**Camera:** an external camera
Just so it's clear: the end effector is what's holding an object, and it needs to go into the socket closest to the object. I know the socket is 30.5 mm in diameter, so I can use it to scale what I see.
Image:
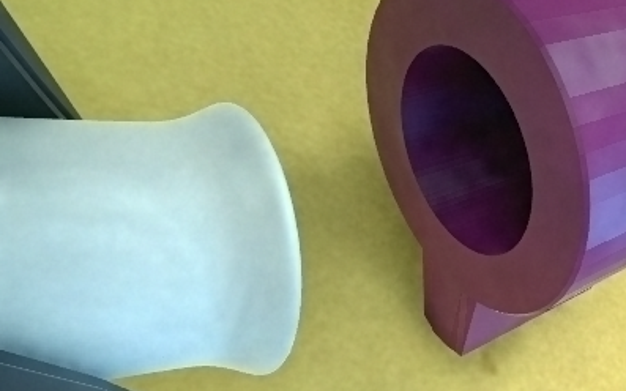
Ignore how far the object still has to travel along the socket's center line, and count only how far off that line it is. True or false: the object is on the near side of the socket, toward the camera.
True
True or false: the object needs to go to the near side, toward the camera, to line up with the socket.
False
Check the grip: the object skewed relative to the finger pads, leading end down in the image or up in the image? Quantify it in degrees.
2° up
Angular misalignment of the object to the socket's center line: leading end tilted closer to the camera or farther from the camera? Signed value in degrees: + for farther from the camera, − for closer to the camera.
+4
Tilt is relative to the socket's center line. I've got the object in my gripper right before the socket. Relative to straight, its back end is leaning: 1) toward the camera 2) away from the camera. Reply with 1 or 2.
1
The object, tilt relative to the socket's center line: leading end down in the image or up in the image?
down
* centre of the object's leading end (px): (248, 242)
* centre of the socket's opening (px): (461, 156)
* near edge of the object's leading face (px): (302, 229)
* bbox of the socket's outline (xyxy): [401, 44, 532, 255]
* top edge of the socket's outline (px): (424, 49)
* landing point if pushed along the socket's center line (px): (482, 166)
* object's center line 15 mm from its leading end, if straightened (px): (96, 291)
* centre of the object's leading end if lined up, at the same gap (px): (230, 226)
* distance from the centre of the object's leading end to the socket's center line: 0.46 cm
